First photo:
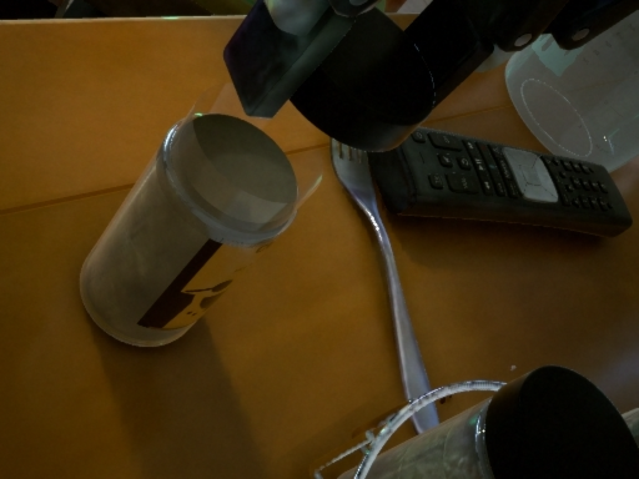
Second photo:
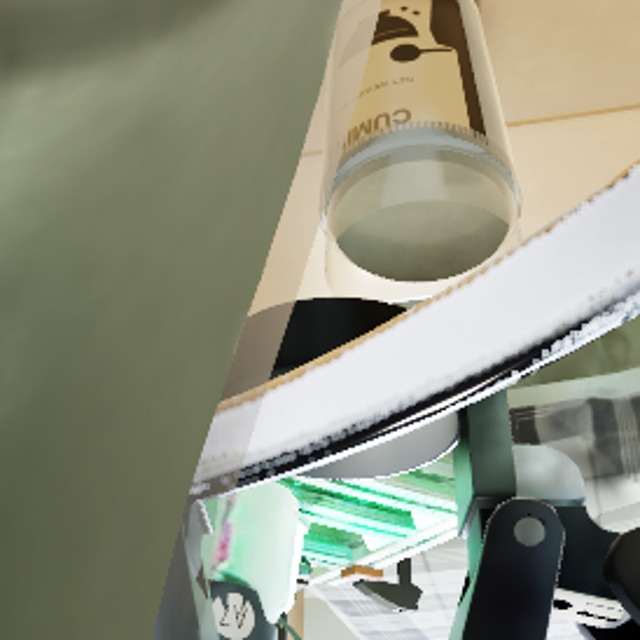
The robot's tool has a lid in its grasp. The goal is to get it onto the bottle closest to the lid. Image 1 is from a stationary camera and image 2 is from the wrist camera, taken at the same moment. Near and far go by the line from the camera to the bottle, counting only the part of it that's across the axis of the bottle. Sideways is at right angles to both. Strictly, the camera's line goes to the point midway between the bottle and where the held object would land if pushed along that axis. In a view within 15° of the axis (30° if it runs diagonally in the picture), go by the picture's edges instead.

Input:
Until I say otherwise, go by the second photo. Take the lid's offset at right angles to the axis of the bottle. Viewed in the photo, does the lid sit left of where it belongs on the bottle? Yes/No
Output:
Yes
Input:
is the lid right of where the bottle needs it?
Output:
no
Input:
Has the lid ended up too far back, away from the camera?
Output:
Yes
